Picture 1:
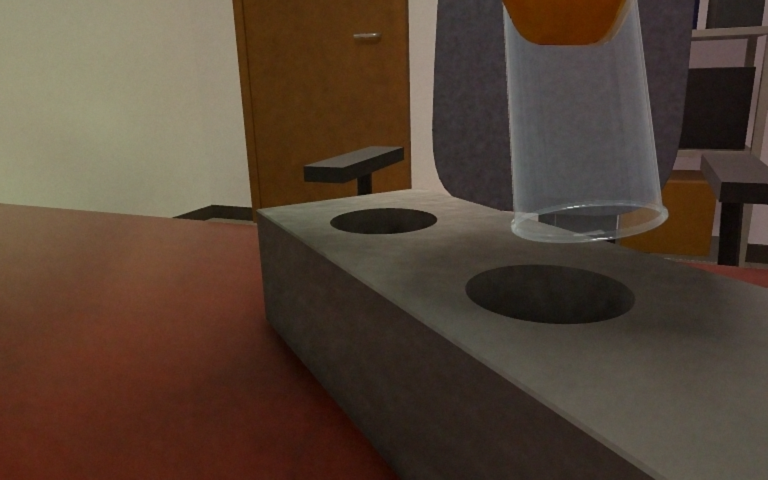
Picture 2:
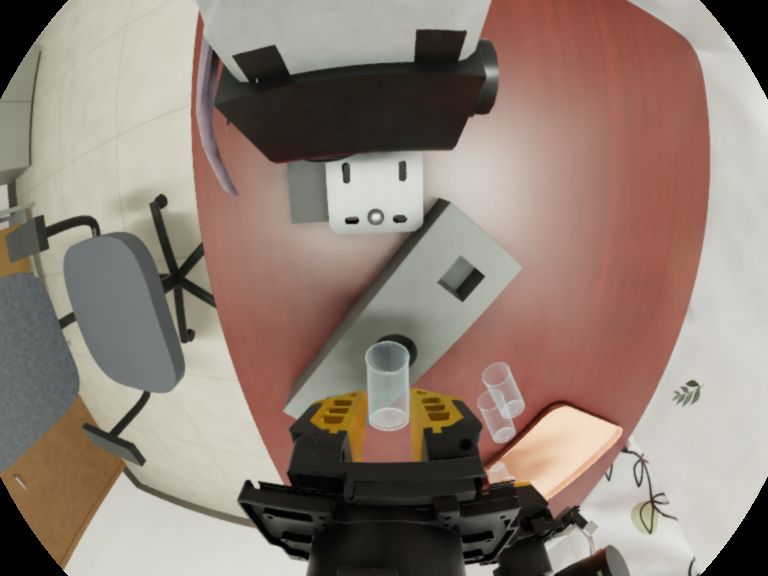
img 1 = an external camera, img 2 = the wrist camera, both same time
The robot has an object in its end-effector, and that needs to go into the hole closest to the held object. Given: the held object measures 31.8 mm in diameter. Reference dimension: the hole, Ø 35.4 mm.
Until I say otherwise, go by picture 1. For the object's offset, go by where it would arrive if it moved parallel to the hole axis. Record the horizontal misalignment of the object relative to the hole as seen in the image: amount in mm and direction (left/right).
7 mm right
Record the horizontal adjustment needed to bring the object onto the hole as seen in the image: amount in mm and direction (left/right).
7 mm left
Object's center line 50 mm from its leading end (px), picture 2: (388, 413)
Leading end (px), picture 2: (387, 357)
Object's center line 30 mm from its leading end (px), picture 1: (573, 79)
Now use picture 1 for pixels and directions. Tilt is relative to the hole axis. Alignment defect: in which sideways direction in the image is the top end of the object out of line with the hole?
Left
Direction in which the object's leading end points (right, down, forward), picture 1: [0.16, 0.96, 0.23]
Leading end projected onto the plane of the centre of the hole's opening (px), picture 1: (581, 285)
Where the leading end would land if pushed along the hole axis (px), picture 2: (387, 346)
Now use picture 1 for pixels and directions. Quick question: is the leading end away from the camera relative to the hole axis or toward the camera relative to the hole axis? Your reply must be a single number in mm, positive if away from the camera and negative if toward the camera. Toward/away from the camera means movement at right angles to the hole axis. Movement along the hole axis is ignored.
5
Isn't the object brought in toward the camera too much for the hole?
No
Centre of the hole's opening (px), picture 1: (547, 290)
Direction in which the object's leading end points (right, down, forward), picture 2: [-0.01, -0.49, 0.87]
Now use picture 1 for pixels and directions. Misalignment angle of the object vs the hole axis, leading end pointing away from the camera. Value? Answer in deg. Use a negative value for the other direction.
0
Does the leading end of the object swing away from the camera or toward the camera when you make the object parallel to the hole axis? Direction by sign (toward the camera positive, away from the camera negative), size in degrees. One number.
0
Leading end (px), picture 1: (586, 222)
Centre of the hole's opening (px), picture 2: (394, 354)
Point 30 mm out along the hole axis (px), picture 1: (554, 152)
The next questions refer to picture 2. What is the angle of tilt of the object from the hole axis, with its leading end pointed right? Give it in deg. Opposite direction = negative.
-1
